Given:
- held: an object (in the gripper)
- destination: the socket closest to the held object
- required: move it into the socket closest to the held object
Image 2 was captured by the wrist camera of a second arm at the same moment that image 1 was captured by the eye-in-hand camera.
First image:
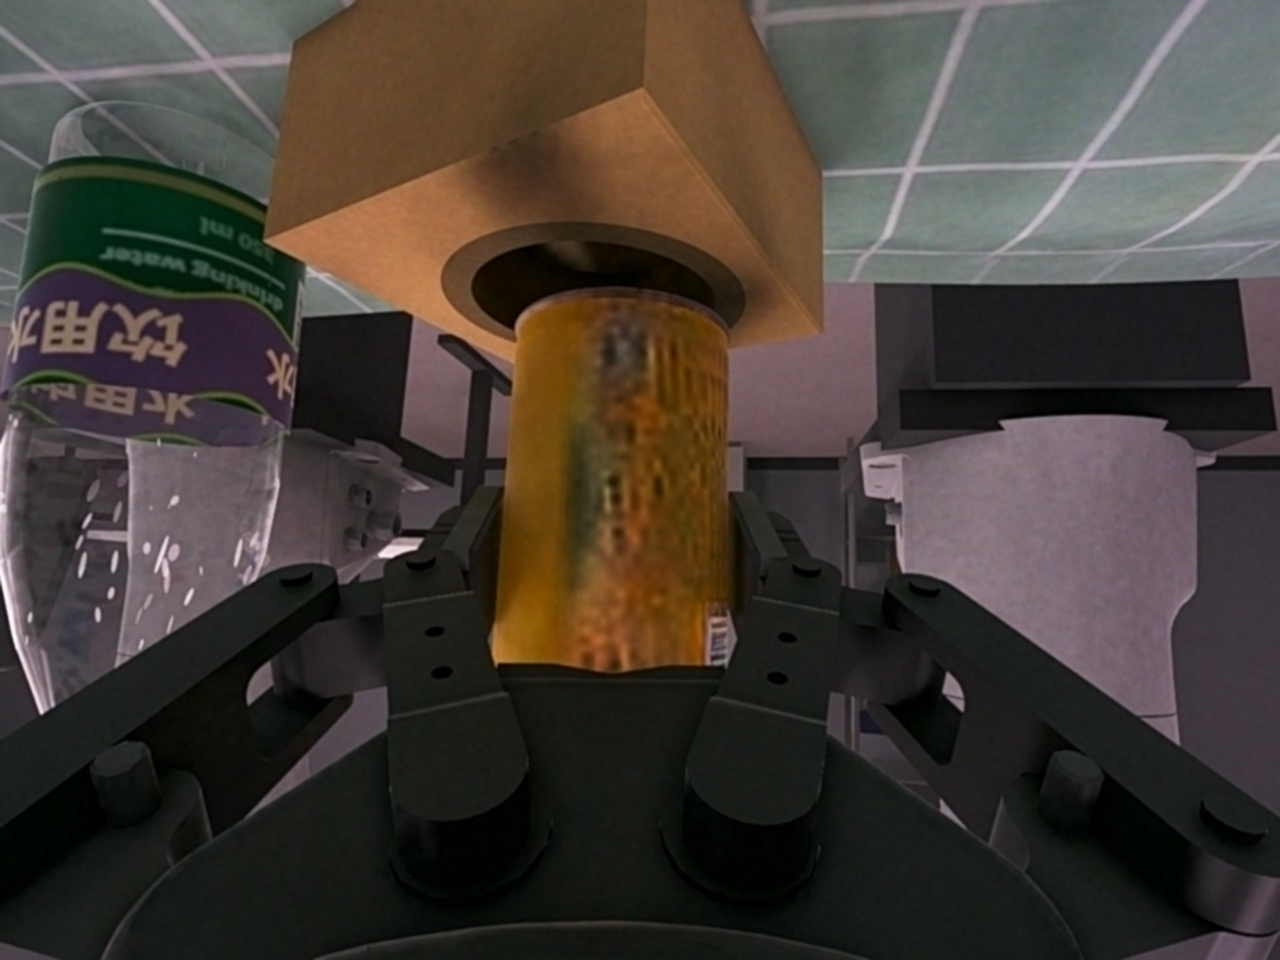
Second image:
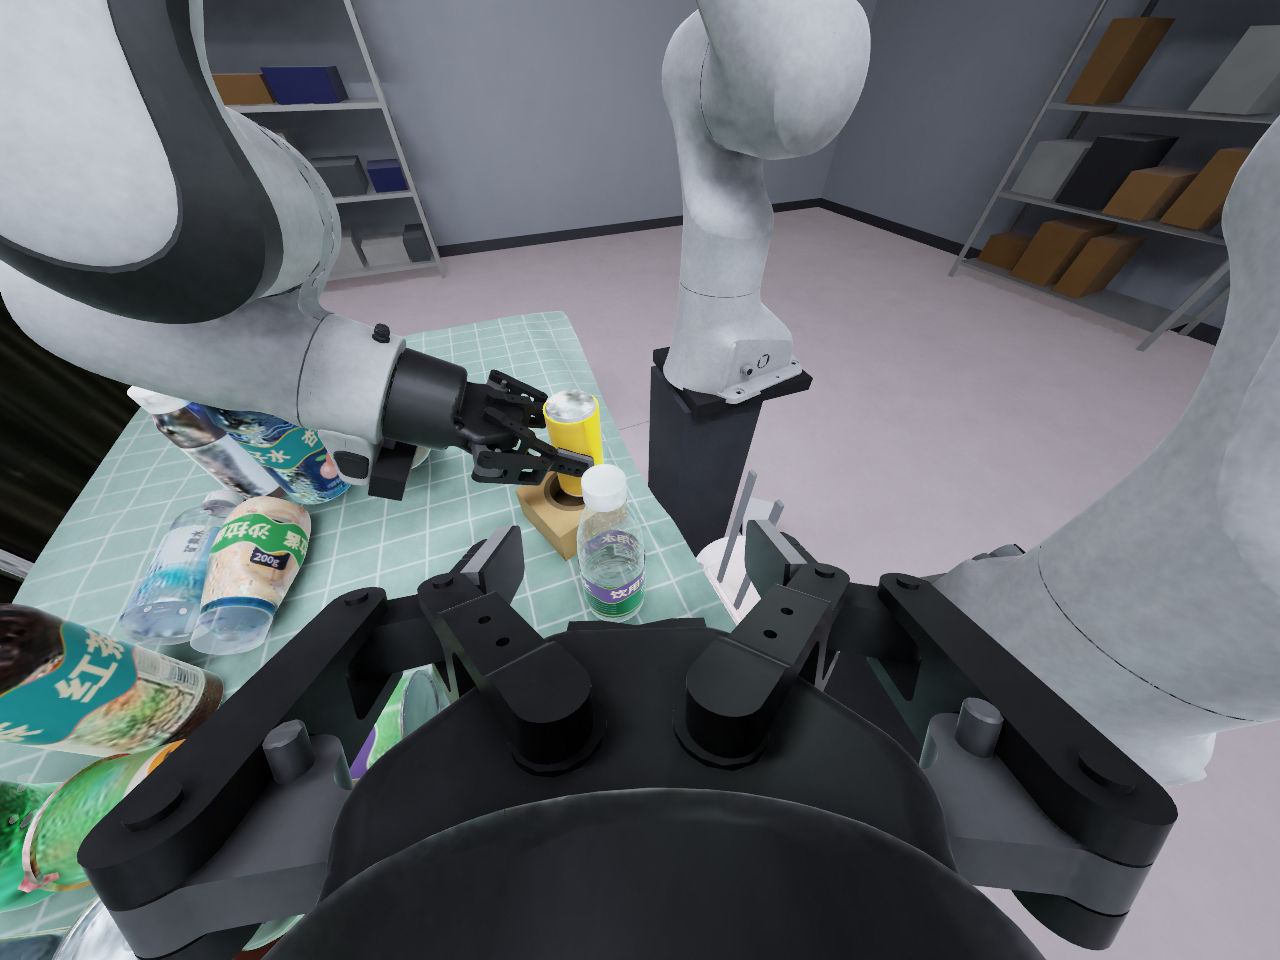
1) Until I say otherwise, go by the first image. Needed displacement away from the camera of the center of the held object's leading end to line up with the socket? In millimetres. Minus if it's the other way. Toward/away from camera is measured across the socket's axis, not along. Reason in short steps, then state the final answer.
The first image: leading end at (623, 335), socket at (595, 305)
The second image: leading end at (582, 479), socket at (574, 487)
Let g be the gap along the axis, d the offset away from the first image's camera, and s the offset to the right in the first image
s ≈ 6.8 mm
In the first image it looks 6.3 mm out along the axis: 0.91 g + 0.42 d - 0.01 s = 6.3
In the second image it looks 9.6 mm across the axis (right is positive): 1.0 d + 0.09 s = 9.6
Solving: g = 2.8 mm, d = 9.0 mm
Answer: -9.0
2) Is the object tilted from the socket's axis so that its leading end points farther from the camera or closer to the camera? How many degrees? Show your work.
If it were straight, the object would be seen about 68° from end-on
It's seen about 68° from end-on
Its back end leans 68 - 68 = 0°
Answer: 0°
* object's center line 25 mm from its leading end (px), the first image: (619, 438)
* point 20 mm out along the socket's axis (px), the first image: (590, 391)
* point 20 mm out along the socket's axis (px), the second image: (572, 474)
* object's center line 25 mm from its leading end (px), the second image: (579, 463)
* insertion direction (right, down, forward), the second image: [0.00, 0.67, 0.74]
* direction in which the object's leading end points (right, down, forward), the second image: [0.00, 0.68, 0.73]
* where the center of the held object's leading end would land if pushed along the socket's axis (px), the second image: (582, 481)
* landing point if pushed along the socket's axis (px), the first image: (623, 323)
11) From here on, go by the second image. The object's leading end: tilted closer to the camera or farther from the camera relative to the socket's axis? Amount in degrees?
0°
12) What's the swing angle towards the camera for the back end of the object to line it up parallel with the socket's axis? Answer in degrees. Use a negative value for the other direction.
0
